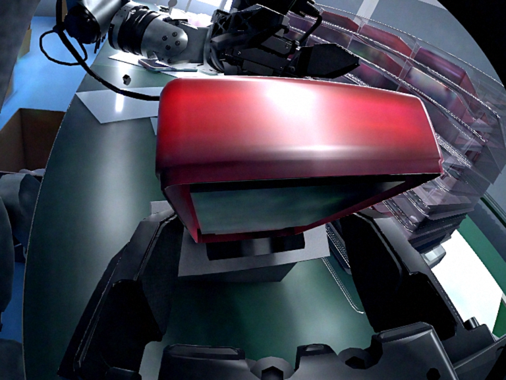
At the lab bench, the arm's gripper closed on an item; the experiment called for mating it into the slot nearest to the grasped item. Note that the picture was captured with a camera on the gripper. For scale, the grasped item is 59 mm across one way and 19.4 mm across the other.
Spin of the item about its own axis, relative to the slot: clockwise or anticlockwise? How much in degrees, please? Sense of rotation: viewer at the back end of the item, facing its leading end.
Clockwise, 1.4 deg
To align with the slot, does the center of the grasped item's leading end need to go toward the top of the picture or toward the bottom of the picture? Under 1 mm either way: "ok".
Down
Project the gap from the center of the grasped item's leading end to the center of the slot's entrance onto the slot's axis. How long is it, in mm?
Can't tell exactly when looking along the axis: roughly 0 to 16 mm. A look from the side would help.
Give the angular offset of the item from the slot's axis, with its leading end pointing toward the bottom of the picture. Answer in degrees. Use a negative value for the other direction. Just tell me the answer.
-1.3
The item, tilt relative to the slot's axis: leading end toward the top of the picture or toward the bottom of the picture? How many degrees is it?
Up, 1.3 deg
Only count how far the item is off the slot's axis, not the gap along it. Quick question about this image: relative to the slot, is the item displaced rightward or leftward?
It's displaced leftward.
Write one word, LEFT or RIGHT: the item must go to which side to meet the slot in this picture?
RIGHT
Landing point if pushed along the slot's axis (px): [243, 224]
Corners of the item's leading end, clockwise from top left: [195, 210], [289, 203], [293, 235], [197, 243]
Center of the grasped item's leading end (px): [245, 223]
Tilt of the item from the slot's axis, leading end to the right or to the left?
Right
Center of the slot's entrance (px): [256, 237]
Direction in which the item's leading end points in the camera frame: [-0.16, 0.27, 0.95]
